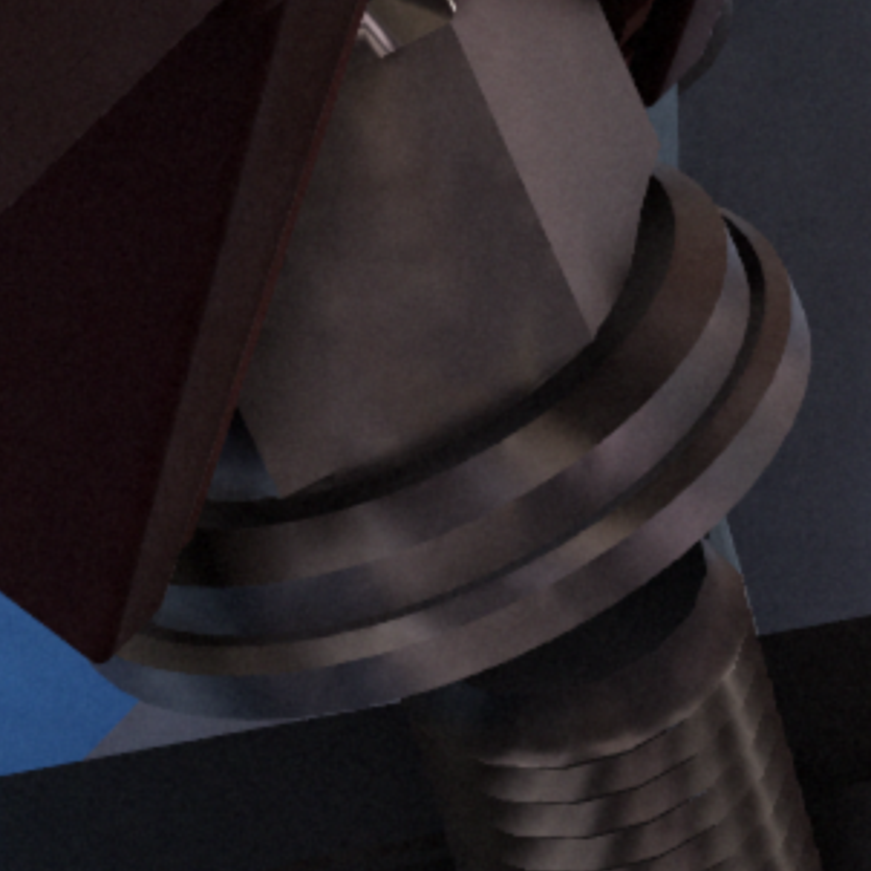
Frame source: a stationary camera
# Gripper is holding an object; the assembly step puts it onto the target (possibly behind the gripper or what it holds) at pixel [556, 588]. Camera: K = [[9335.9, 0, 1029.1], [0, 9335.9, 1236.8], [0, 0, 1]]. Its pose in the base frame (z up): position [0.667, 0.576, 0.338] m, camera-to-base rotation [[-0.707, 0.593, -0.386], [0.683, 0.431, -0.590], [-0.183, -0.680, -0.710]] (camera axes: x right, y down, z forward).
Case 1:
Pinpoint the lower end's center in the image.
[436, 468]
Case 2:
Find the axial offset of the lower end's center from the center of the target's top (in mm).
9 mm
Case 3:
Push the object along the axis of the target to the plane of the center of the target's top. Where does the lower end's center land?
[486, 628]
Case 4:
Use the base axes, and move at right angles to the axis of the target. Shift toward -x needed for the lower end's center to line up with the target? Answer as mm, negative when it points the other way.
3
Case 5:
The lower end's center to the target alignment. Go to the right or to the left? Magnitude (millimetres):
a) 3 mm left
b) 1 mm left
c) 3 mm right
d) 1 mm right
c
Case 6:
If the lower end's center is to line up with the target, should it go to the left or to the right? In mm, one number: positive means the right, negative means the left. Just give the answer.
3
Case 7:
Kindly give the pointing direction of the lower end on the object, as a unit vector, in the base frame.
[-0.02, 0.21, -0.98]
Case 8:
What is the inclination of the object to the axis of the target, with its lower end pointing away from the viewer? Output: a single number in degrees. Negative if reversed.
-10
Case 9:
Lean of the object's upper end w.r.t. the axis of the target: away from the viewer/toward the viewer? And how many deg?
Away, 10°
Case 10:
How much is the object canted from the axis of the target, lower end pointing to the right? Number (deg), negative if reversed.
7
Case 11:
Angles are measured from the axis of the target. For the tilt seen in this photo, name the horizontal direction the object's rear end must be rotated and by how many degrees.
Right, 7°
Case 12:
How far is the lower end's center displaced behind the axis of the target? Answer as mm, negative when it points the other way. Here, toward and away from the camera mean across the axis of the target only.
-1
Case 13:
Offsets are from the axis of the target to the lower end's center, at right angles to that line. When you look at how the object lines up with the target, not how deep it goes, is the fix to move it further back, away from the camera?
Yes
